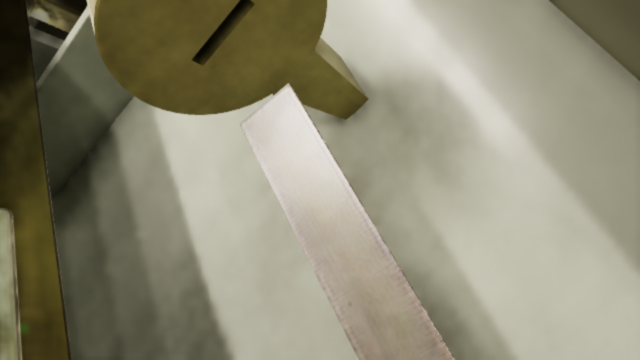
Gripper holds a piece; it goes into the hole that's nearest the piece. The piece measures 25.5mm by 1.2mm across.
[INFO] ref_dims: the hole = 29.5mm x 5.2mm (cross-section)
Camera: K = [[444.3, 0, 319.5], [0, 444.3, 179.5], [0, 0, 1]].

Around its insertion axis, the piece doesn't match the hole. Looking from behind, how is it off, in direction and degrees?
Clockwise by 8°

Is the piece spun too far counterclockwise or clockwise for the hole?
Clockwise

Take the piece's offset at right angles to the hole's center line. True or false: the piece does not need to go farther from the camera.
True

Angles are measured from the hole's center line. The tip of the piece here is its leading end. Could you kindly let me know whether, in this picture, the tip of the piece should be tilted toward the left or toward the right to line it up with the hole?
The tip should be tilted toward the right.

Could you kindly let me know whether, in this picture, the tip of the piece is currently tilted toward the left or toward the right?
The tip is tilted toward the left.

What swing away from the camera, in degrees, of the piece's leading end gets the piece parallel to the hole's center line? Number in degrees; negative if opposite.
6

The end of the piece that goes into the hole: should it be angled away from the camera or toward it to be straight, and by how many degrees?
Away from the camera, 6°

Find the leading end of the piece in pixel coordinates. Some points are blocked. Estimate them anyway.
(264, 104)

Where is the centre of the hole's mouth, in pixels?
(222, 32)

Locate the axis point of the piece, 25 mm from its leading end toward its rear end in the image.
(292, 155)

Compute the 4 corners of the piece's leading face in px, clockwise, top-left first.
(239, 124), (288, 82), (290, 83), (241, 125)

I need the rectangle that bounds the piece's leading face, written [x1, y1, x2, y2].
[239, 82, 290, 125]

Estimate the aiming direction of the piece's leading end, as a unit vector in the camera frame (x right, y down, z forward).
[-0.45, -0.80, 0.40]

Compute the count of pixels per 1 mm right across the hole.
2.9

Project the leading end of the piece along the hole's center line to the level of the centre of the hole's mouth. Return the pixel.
(252, 79)

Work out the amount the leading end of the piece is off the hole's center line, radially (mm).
26.4
